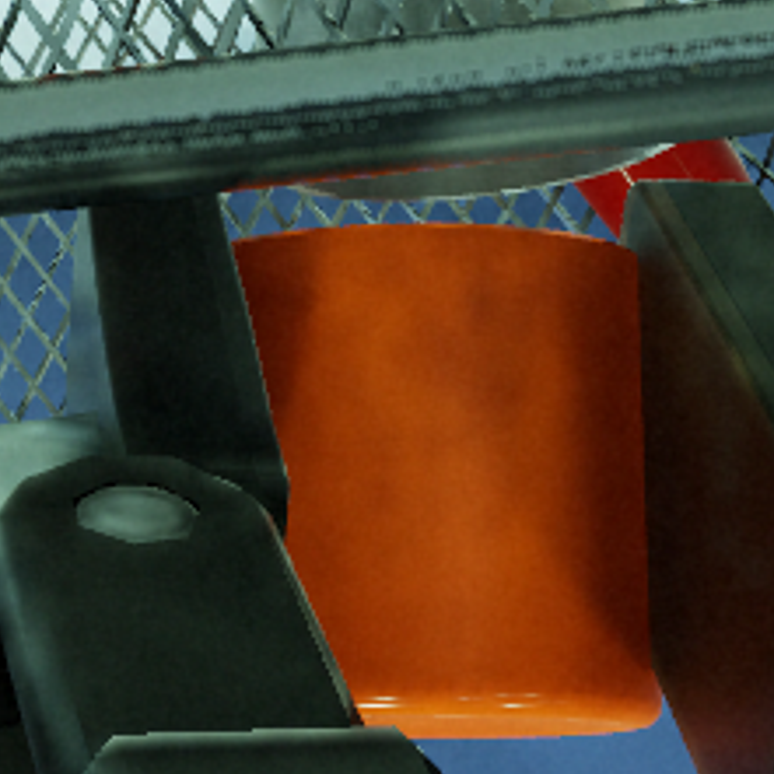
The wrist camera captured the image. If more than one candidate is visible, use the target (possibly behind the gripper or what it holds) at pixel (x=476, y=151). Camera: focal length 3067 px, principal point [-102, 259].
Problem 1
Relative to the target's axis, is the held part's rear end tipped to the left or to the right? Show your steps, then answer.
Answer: Leading end at [400, 272]
20 mm back along its center line: [408, 631]
If it were straight, that would be at [437, 629]
The difference has a component of 29.4 px to the left
At about 18.54 px/mm, that's 29.4 / 18.54 = 1.6 mm
Its rear end leans asin(1.6 / 20) = 5° that way, so its leading end points to the right
Final answer: Left
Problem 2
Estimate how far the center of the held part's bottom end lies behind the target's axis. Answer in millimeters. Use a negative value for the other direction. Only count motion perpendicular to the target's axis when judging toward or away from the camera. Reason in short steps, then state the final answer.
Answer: Leading end at [400, 272], target at [476, 151]
Gap along the axis ≈ 7.1 mm
Pushed straight on, it lands at [387, 151]
Its miss has a component of 9.9 px toward the viewer
Scale that way ≈ 4.39 px/mm
Offset = 9.9 / 4.39 = 2.3 mm
Final answer: -2.3
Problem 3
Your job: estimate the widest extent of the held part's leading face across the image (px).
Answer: 490 px
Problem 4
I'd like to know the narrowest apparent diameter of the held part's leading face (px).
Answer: 95 px
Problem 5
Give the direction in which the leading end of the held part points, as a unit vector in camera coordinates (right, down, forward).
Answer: [0.01, -0.98, 0.20]
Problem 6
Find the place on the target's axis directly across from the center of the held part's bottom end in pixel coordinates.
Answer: [490, 271]
